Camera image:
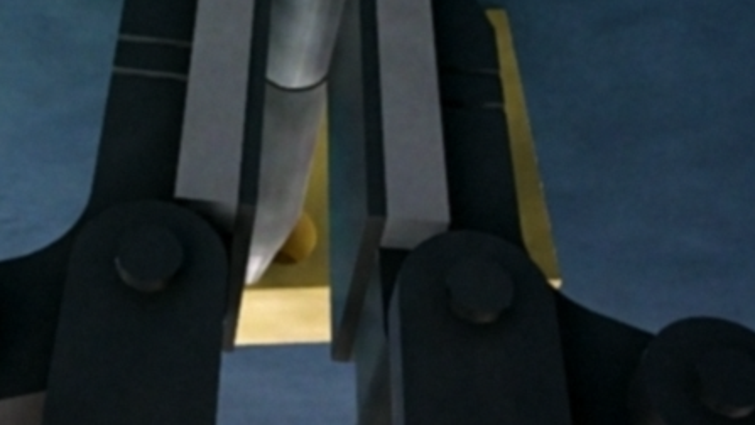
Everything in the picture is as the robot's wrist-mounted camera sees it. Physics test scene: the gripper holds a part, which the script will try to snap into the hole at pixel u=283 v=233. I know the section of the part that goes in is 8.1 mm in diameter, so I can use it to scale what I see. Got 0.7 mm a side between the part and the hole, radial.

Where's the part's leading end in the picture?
(249, 274)
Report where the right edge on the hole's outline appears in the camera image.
(315, 241)
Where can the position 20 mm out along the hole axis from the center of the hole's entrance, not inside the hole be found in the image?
(299, 169)
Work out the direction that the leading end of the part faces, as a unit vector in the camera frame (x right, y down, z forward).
[-0.07, 0.59, 0.80]
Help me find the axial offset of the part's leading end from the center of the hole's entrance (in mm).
2
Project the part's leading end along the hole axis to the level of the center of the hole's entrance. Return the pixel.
(247, 281)
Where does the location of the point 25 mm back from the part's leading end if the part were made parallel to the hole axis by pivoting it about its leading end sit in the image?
(266, 194)
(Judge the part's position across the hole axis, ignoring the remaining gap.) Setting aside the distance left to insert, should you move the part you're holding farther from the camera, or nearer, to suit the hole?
Farther
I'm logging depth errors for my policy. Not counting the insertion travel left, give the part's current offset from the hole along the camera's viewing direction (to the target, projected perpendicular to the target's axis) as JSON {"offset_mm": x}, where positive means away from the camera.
{"offset_mm": -8}
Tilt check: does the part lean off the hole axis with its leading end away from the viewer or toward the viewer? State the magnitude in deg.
2 degrees toward
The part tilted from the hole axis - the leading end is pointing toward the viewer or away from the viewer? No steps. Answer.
Toward
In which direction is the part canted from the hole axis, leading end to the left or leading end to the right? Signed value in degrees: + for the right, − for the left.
0
